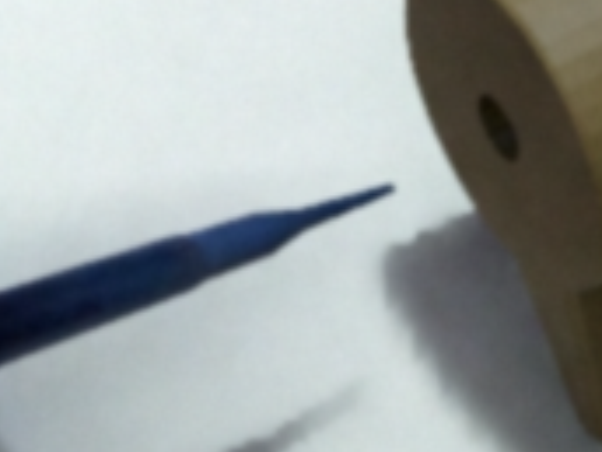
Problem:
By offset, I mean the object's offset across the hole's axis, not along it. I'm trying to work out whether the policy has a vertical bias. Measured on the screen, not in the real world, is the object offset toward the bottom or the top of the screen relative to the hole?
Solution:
Bottom

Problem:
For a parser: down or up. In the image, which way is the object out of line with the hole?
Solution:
down

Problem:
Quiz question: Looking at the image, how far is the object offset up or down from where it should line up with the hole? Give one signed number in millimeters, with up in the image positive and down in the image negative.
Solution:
-0.7 mm

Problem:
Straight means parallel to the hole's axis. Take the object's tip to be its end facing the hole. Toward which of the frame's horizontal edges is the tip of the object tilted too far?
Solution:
Toward the bottom edge

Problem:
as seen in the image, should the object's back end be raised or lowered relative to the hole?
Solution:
it should be lowered.

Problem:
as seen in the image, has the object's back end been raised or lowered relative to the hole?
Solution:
it's been raised.

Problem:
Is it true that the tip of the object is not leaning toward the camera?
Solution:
Yes

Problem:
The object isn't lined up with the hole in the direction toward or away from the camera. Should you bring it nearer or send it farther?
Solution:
Nearer
